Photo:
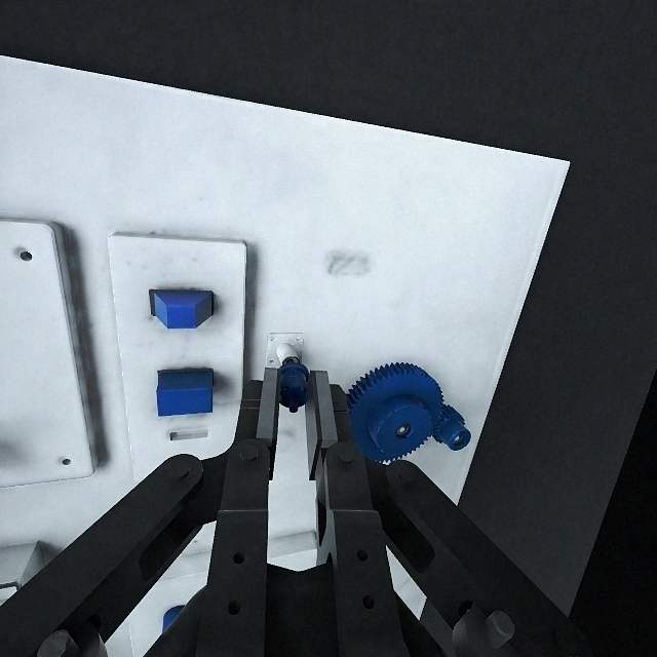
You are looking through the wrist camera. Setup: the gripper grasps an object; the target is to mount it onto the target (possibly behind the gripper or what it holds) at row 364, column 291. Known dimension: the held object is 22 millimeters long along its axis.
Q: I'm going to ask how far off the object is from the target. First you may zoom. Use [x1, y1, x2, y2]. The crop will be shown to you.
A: [220, 330, 330, 440]
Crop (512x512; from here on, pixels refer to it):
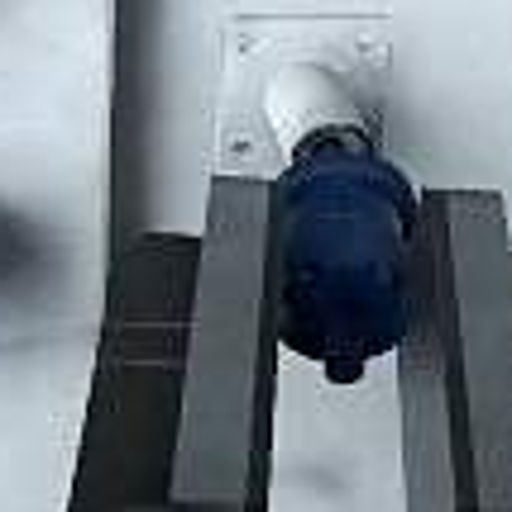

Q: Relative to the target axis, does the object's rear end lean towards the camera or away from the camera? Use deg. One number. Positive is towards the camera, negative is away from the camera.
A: -7

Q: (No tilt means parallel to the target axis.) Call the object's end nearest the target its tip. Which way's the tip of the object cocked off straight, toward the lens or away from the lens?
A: Toward

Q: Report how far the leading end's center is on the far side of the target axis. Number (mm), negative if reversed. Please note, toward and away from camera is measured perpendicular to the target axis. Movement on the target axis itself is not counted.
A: 3

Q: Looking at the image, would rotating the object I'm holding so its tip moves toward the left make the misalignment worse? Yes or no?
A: No

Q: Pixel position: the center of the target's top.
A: (334, 163)

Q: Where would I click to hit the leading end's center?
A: (340, 205)

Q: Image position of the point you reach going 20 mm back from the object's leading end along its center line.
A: (344, 356)

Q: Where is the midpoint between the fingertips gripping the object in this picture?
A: (345, 314)

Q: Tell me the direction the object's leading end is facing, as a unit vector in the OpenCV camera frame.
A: [-0.10, -0.56, 0.83]

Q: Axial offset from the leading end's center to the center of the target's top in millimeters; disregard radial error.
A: 2 mm

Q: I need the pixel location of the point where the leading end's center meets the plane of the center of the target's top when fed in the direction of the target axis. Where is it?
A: (336, 194)

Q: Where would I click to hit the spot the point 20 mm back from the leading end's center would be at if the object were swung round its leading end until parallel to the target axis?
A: (389, 319)

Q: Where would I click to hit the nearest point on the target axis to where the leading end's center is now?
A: (339, 174)
